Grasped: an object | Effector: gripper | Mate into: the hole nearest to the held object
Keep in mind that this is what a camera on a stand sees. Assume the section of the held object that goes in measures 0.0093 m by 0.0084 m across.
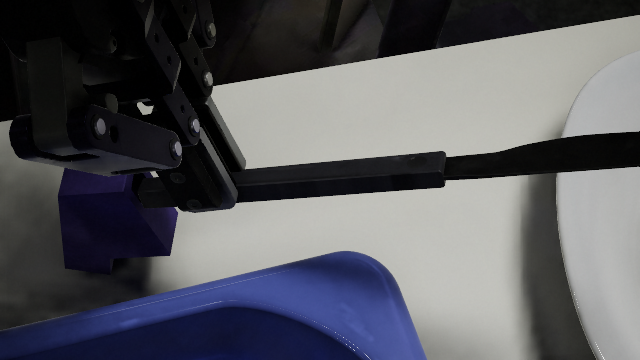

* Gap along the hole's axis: 3 mm
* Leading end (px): (143, 193)
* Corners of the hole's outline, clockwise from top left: (136, 163), (146, 178), (141, 203), (130, 189)
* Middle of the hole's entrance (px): (138, 183)
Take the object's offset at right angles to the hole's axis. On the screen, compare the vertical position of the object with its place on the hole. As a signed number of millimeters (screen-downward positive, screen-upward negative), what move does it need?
-4 mm
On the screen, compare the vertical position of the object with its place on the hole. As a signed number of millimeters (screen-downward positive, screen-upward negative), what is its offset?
+4 mm
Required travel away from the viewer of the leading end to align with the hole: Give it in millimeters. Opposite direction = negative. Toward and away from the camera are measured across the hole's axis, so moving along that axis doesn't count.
+3
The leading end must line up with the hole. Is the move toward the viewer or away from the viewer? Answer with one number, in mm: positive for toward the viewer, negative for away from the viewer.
-3
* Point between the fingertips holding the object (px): (216, 189)
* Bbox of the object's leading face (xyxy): [136, 177, 150, 209]
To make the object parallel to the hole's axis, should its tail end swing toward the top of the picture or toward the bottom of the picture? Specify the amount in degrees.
Down, 1 degree
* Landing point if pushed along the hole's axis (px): (135, 193)
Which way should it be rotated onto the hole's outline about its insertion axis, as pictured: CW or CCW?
CCW
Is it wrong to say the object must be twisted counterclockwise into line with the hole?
No
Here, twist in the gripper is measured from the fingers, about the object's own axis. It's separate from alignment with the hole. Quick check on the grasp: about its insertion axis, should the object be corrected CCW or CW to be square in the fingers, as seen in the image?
CCW
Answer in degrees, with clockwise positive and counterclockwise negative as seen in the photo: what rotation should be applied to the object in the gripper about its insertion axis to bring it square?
-10°
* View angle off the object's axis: 66 degrees
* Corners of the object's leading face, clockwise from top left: (142, 177), (150, 195), (143, 209), (136, 191)
